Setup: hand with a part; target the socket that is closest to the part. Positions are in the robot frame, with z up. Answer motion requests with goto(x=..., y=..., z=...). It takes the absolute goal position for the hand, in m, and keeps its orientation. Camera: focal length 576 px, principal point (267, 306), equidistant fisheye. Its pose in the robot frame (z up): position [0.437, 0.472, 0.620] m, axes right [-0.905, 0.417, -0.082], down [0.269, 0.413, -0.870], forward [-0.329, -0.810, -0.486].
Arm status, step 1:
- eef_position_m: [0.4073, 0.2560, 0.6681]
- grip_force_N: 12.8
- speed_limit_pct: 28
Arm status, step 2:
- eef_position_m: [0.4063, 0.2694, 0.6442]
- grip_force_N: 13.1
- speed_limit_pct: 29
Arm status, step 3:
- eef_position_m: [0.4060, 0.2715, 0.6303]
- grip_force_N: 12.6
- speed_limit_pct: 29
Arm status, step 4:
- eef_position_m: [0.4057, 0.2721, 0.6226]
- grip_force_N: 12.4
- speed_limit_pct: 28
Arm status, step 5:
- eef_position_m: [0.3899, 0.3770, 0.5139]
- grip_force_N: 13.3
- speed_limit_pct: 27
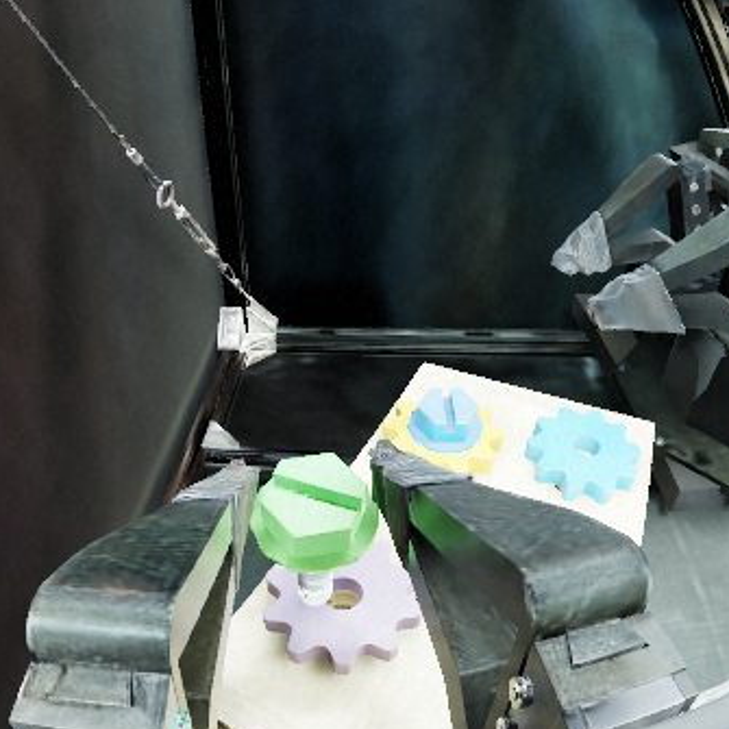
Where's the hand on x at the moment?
0.3899
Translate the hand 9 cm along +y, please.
goto(x=0.3899, y=0.4670, z=0.5139)
